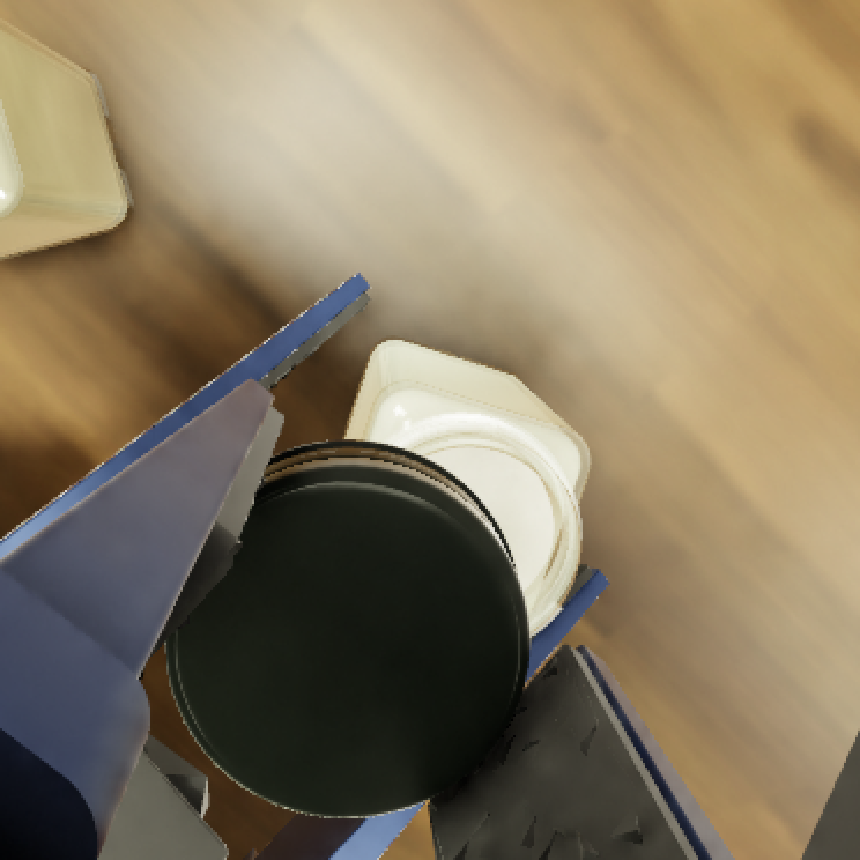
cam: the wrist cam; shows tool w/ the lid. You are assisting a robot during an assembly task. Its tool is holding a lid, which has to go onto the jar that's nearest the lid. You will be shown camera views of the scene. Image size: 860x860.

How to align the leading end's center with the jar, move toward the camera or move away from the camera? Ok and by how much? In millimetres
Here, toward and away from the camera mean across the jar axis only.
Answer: away, 6.4 mm
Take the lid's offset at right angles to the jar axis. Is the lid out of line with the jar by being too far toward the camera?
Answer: Yes
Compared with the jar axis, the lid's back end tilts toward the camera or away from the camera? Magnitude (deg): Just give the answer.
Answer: 0°
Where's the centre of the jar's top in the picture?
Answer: (468, 546)
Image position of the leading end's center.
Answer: (347, 607)
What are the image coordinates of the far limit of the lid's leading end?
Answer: (372, 768)
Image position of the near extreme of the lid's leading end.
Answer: (321, 440)
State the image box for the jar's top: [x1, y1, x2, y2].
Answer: [355, 435, 580, 654]
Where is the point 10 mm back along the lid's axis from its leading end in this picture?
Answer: (348, 640)
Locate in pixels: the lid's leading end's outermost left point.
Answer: (177, 632)
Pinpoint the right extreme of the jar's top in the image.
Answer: (582, 529)
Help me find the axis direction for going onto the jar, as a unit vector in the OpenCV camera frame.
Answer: [0.01, -0.11, 0.99]
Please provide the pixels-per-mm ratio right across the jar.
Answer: 6.4
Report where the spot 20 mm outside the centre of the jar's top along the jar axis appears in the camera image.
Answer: (482, 589)
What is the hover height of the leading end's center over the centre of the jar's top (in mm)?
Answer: 37.6 mm
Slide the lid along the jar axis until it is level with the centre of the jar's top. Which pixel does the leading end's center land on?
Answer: (352, 522)
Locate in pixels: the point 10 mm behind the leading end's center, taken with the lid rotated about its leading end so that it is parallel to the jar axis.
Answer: (345, 639)
